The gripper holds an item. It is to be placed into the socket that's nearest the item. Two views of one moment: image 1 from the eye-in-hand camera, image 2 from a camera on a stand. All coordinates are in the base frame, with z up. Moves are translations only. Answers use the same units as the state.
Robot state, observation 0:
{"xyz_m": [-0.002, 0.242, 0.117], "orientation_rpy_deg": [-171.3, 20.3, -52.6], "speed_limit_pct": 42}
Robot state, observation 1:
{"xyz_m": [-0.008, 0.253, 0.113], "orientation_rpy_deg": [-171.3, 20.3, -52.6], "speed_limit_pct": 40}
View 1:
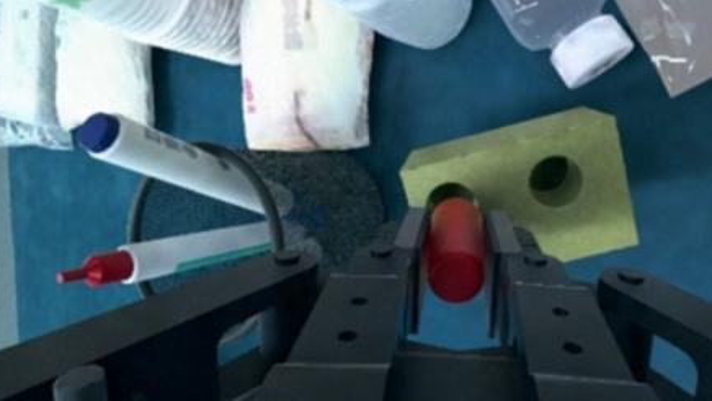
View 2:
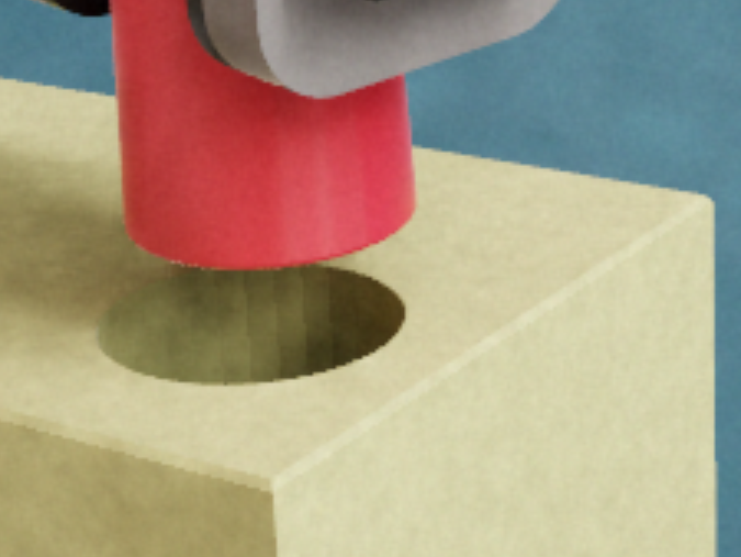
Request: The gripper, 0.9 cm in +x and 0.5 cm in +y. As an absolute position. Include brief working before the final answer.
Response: Now at [-0.008, 0.253, 0.113]
Move by [0.009, 0.005, 0.000]
x: -0.008 + 0.009 = 0.001
y: 0.253 + 0.005 = 0.258
z: 0.113 + 0.000 = 0.113
=> [0.001, 0.258, 0.113]
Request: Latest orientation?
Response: [-171.3, 20.3, -52.6]
